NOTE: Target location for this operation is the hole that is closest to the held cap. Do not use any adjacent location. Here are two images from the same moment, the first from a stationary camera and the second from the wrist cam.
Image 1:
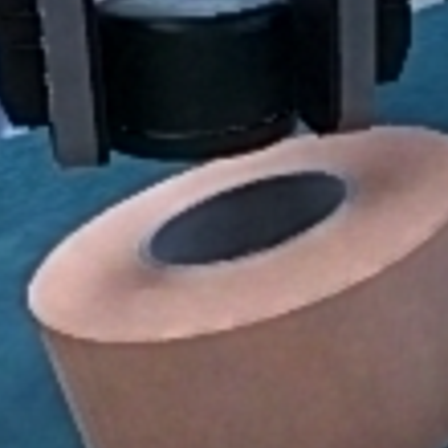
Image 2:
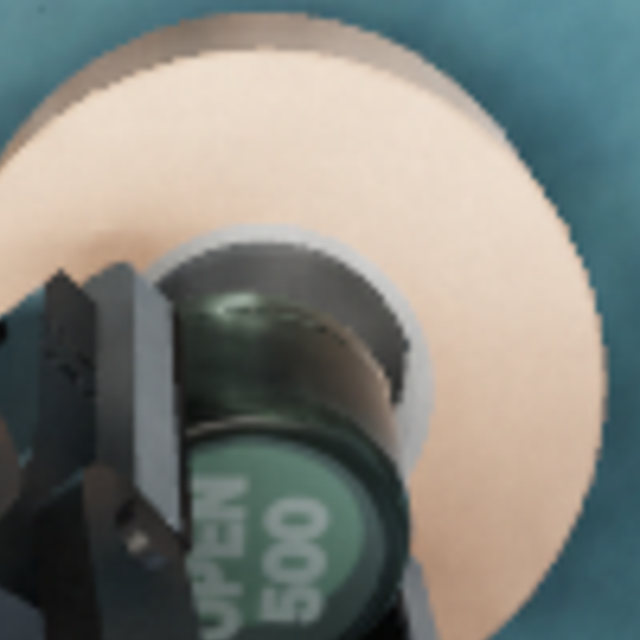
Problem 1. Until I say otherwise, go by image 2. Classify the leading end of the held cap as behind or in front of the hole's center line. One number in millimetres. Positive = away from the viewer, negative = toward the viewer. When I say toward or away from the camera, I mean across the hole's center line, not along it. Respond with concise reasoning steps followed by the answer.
Image 2: leading end at (235, 427), hole at (263, 391)
Image 1: leading end at (196, 126), hole at (247, 215)
Let g be the gap along the axis, d the offset away from image 2's camera, and s the offset to the right in image 2
s ≈ -2.8 mm
In image 2 it looks 3.1 mm out along the axis: 0.31 g + 0.95 d + 0.02 s = 3.1
In image 1 it looks 14.6 mm out along the axis: 0.94 g - 0.16 d + 0.29 s = 14.6
Solving: g = 16.1 mm, d = -1.9 mm
So: -1.9
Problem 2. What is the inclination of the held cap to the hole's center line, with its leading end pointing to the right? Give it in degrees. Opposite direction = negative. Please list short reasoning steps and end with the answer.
Leading end at (235, 427)
10 mm back along its center line: (241, 492)
If it were straight, that would be at (236, 464)
The difference has a component of 4.3 px to the right
At about 11.19 px/mm, that's 4.3 / 11.19 = 0.4 mm
Its rear end leans asin(0.4 / 10) = 2° that way, so its leading end points to the left
So: -2
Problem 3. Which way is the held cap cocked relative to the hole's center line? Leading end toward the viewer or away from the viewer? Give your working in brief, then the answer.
Leading end at (235, 427)
10 mm back along its center line: (241, 492)
If it were straight, that would be at (236, 464)
The difference has a component of 29.7 px away from the viewer
At about 10.96 px/mm, that's 29.7 / 10.96 = 2.7 mm
Its rear end leans asin(2.7 / 10) = 16° that way, so its leading end points toward the viewer
So: Toward
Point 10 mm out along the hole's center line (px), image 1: (227, 155)
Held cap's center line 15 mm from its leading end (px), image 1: (190, 25)
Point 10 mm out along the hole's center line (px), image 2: (264, 424)
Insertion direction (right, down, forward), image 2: [-0.01, -0.06, 1.00]
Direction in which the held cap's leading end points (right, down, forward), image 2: [-0.06, -0.33, 0.94]
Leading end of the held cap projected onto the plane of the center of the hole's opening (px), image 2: (235, 374)
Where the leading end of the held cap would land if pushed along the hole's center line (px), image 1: (229, 225)
